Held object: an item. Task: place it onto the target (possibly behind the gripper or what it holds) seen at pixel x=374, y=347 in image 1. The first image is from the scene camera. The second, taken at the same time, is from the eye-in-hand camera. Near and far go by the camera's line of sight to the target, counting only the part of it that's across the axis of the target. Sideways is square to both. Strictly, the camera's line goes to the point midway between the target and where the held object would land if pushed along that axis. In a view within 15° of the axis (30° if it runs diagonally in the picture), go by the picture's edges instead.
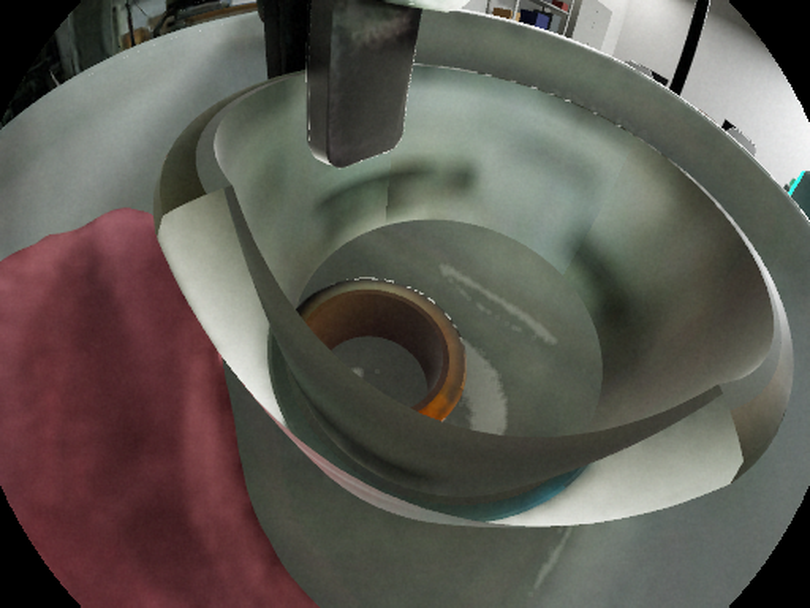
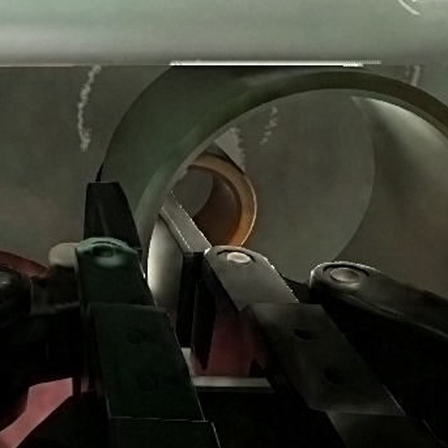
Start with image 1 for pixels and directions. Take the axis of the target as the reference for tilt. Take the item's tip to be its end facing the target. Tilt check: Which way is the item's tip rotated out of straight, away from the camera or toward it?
The tip is rotated 3.2° toward the camera.

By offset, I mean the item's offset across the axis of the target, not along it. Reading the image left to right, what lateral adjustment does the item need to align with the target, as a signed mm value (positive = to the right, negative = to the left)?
-18.5 mm

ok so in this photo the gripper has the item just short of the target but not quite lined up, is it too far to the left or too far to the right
too far to the right

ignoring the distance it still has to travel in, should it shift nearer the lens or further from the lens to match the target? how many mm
nearer the lens, 7.7 mm
